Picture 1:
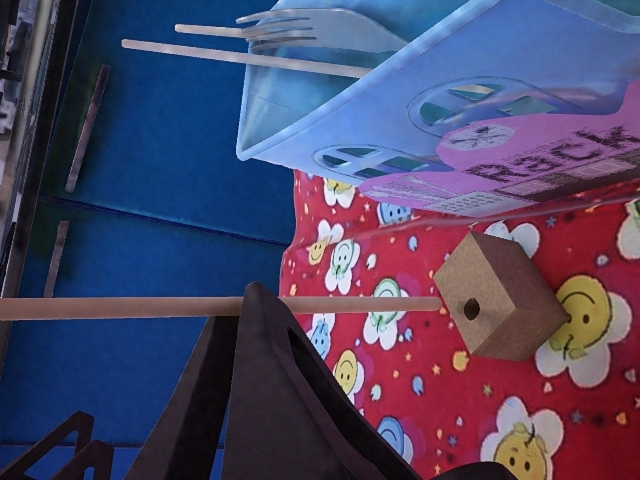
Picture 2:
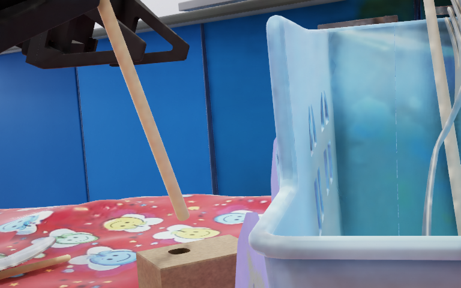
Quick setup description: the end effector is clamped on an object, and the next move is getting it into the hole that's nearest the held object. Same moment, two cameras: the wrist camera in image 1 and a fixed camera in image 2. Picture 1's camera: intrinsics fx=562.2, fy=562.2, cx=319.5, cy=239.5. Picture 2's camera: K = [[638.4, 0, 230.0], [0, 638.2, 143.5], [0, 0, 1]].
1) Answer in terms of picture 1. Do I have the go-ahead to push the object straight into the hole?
Not yet. Tilt the object's rear end 5° up in the image and 22° away from the camera, pivoting on its leading end. Shift the object 7 mm toward the camera. Then guide it straight in.

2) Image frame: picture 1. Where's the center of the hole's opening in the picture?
[471, 309]

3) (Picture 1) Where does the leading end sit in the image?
[437, 303]

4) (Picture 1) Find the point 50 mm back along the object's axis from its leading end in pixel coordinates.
[359, 304]

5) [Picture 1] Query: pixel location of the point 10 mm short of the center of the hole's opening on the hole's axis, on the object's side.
[451, 305]

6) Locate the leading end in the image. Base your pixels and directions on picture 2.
[184, 218]

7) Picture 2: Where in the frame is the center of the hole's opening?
[179, 251]

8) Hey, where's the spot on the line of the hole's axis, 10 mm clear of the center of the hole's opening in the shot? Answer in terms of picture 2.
[177, 225]

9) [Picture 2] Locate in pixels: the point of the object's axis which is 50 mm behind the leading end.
[141, 104]

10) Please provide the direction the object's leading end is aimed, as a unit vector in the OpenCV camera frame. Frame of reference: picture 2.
[0.28, 0.87, 0.41]

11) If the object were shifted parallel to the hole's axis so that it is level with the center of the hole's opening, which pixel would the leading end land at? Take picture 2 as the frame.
[186, 246]

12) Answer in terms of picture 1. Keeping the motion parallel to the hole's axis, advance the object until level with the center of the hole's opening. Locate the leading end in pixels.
[459, 307]

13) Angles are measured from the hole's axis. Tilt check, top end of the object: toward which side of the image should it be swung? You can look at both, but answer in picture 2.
Right

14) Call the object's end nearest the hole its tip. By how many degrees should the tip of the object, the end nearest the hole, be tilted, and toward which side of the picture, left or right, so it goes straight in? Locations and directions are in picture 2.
14° to the left
